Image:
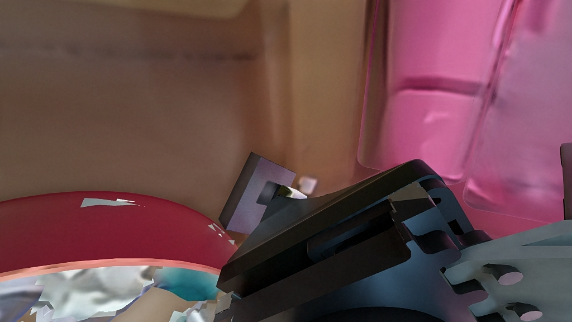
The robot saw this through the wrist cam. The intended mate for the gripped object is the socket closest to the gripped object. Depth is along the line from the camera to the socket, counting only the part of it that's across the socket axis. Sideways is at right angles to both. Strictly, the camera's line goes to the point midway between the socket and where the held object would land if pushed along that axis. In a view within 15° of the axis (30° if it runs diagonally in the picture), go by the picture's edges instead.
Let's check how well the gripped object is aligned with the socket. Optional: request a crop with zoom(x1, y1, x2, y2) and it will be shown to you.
zoom(230, 150, 330, 250)
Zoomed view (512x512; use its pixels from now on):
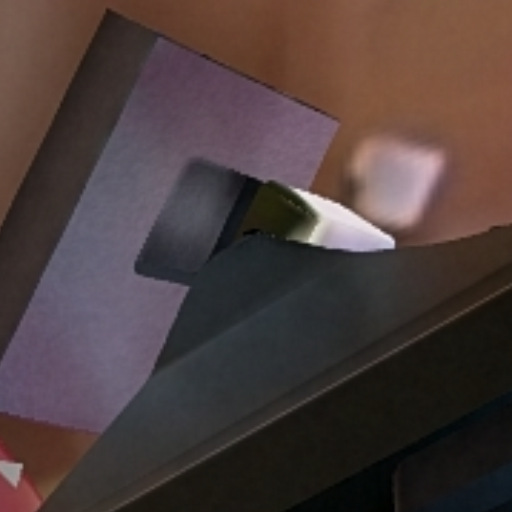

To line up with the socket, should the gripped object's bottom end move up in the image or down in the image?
down

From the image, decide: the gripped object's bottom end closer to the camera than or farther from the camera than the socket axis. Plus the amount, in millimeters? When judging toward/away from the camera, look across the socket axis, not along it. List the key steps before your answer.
Leading end at (276,252), socket at (204,227)
Gap along the axis ≈ 19.6 mm
Pushed straight in, it lands at (219,211)
Its miss has a component of 2.3 px farther from the camera
Scale that way ≈ 4.52 px/mm
Offset = 2.3 / 4.52 = 0.5 mm
So: farther, 0.5 mm

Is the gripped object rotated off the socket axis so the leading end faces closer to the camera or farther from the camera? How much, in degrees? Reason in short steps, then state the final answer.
If it were straight, the gripped object would be seen about 39° from end-on
It's seen about 44° from end-on
Its rear end leans 44 - 39 = 5° farther from the camera, so its leading end points closer to the camera
So: closer, 5°

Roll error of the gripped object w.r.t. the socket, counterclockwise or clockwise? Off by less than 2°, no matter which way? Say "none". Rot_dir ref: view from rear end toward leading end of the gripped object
none

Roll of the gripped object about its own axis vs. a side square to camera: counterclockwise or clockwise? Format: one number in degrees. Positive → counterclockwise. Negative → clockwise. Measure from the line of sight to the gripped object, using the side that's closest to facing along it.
13
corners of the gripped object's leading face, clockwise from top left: (264,174), (345,206), (287,324), (202,300)
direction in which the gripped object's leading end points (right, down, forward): [-0.57, -0.27, 0.78]
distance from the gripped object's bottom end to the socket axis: 3.9 mm
